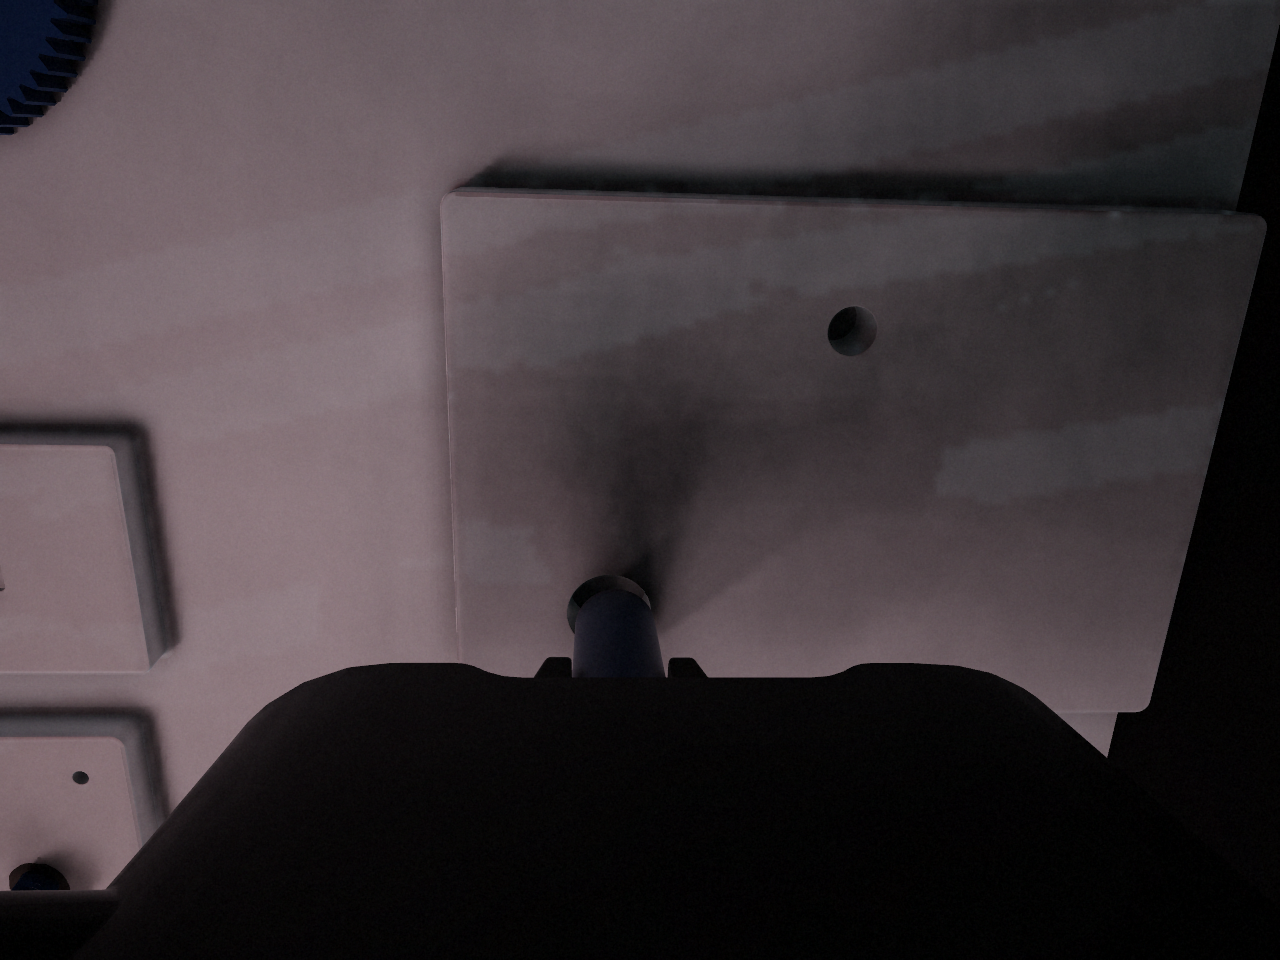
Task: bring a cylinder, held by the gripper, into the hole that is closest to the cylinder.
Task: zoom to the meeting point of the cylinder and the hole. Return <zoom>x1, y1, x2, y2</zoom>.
<zoom>490, 540, 740, 790</zoom>
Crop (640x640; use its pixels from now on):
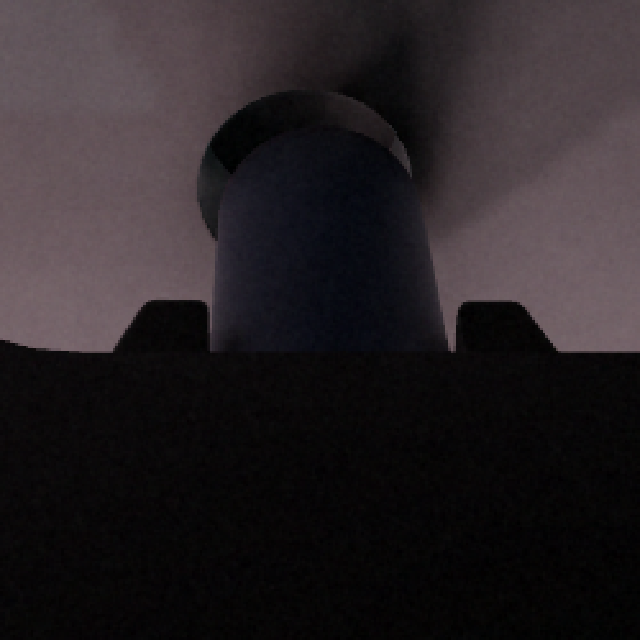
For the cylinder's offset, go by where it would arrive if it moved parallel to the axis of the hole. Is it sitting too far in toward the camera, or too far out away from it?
Too far out away from it
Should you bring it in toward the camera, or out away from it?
In toward the camera
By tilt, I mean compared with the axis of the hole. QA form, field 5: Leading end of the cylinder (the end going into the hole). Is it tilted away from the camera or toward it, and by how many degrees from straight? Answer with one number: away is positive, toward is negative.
10°
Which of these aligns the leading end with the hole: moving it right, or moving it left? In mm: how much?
1 mm left
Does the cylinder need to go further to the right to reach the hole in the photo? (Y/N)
N
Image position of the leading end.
[320, 222]
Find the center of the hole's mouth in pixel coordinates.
[305, 187]
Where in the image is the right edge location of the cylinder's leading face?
[422, 216]
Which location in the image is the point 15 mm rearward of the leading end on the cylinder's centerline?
[324, 290]
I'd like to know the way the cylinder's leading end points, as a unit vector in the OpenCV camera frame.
[-0.05, -0.18, 0.98]
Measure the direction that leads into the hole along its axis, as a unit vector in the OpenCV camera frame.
[-0.05, -0.34, 0.94]
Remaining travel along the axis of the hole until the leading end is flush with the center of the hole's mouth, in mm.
3 mm
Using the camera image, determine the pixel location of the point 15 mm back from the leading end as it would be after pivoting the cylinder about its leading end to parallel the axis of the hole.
[326, 322]
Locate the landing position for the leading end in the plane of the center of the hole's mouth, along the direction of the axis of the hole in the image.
[319, 204]
